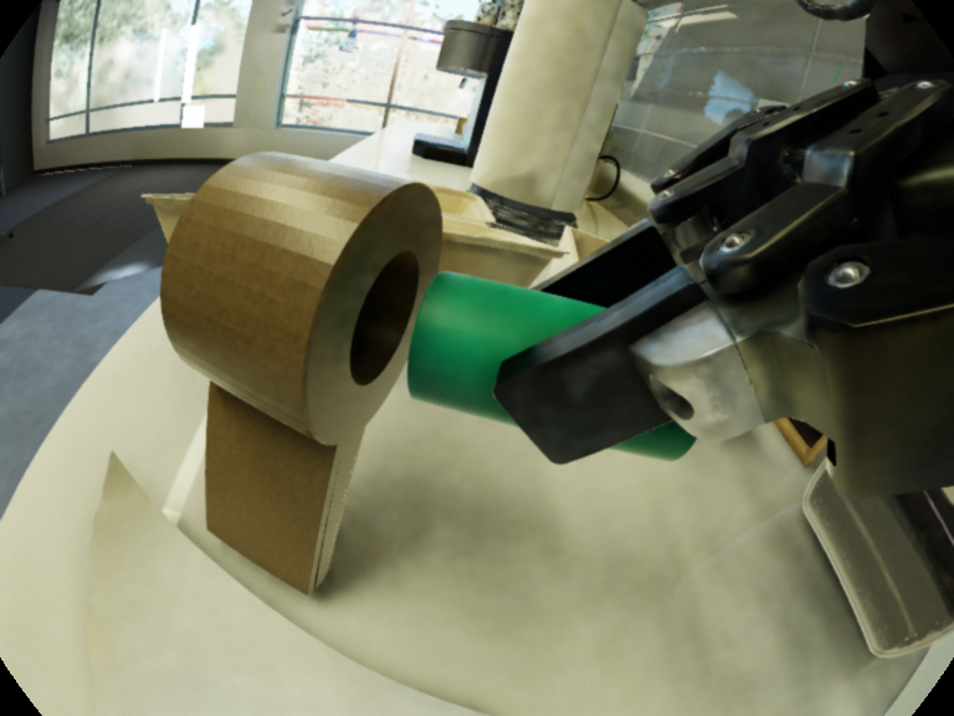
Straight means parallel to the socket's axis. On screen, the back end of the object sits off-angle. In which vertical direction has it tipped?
Up
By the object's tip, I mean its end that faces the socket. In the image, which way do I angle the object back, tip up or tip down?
Tip up
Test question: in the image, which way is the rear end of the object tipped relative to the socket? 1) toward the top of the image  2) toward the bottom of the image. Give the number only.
1
